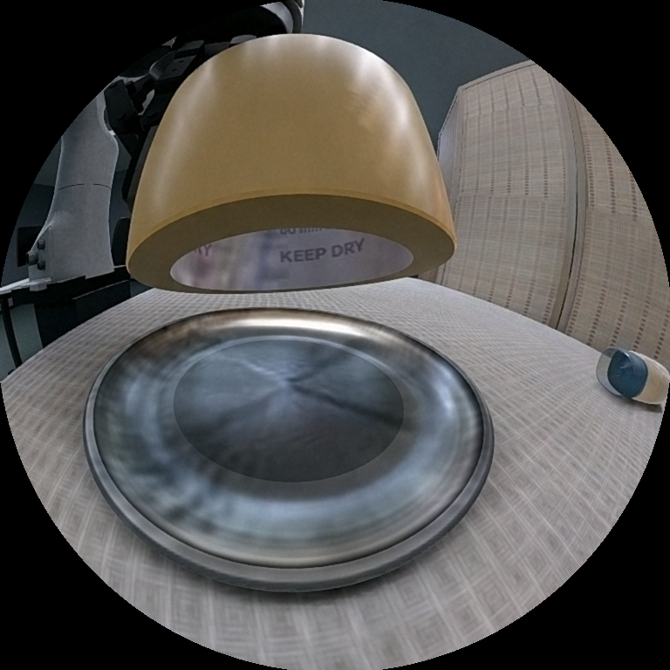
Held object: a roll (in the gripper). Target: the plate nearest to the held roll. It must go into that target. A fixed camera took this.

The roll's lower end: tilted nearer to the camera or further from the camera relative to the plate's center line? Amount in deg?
nearer, 18 degrees
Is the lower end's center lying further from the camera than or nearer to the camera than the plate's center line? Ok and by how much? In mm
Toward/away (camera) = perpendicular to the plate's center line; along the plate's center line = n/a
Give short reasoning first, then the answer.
Lower end at (292, 273), plate at (290, 356)
Gap along the axis ≈ 28.5 mm
Pushed straight in, it lands at (287, 354)
Its miss has a component of 1.0 px further from the camera
Scale that way ≈ 1.25 px/mm
Offset = 1.0 / 1.25 = 0.8 mm
Answer: further, 0.8 mm
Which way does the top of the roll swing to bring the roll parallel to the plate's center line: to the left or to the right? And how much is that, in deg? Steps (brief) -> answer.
Lower end at (292, 273)
50 mm back along its center line: (290, 150)
If it were straight, that would be at (311, 128)
The difference has a component of 19.0 px to the left
At about 2.85 px/mm, that's 19.0 / 2.85 = 6.7 mm
Its top leans asin(6.7 / 50) = 8° that way, so its lower end points to the right
Answer: right, 8 degrees
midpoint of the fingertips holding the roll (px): (174, 195)
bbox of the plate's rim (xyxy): [92, 307, 482, 562]
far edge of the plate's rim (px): (292, 308)
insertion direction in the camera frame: [-0.12, 0.93, 0.34]
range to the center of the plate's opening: 8.2 cm
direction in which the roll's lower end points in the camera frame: [0.07, 1.00, 0.07]
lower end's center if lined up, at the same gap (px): (295, 273)
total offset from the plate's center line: 1.4 mm
